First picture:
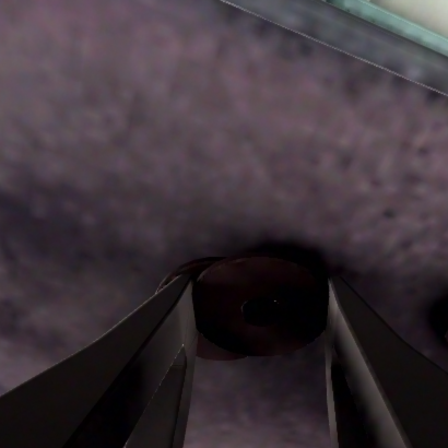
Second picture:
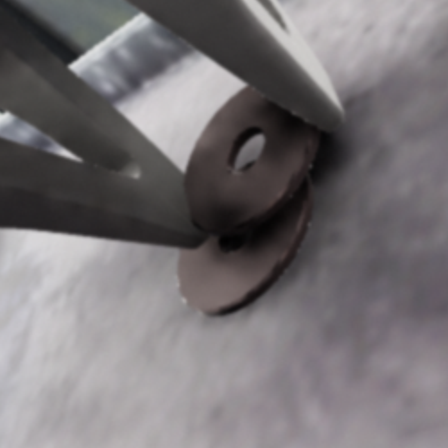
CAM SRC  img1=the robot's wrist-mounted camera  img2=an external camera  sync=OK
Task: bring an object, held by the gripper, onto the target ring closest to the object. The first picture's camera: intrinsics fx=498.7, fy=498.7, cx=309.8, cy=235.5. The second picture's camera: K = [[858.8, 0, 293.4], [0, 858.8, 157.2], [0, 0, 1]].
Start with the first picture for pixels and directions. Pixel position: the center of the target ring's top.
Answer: x=220, y=315

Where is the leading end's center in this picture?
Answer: x=261, y=304

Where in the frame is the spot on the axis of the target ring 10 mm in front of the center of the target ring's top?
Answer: x=216, y=349

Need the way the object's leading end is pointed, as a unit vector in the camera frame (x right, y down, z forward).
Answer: [-0.04, -0.63, 0.78]

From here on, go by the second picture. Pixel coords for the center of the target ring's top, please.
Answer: x=237, y=229

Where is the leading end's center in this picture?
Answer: x=253, y=156

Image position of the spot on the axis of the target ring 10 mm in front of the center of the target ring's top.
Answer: x=194, y=198

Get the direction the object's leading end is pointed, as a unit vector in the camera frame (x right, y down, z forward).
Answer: [0.64, 0.47, 0.60]

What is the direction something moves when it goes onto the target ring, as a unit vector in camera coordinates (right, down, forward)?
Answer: [0.66, 0.53, 0.54]

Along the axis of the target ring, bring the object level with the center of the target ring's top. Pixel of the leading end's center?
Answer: x=271, y=170

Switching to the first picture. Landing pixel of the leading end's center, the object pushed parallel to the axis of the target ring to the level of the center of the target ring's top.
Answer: x=262, y=291

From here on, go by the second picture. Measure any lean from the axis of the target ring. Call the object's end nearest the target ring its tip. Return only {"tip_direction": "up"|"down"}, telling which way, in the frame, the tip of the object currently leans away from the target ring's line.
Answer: {"tip_direction": "up"}

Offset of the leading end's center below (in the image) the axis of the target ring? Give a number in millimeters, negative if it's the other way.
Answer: -11

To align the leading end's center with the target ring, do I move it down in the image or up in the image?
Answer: Down

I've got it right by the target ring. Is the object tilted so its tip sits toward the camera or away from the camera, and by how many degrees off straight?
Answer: Tip away from the camera, 5°

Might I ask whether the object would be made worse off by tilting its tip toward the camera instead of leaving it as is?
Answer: No

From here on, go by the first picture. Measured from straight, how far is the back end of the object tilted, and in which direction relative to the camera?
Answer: 5°, away from the camera

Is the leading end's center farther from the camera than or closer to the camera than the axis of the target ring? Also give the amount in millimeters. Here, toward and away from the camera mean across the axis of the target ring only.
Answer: 8 mm closer

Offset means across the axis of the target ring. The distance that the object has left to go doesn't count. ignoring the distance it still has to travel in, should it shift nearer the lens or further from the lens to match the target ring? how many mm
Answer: further from the lens, 8 mm
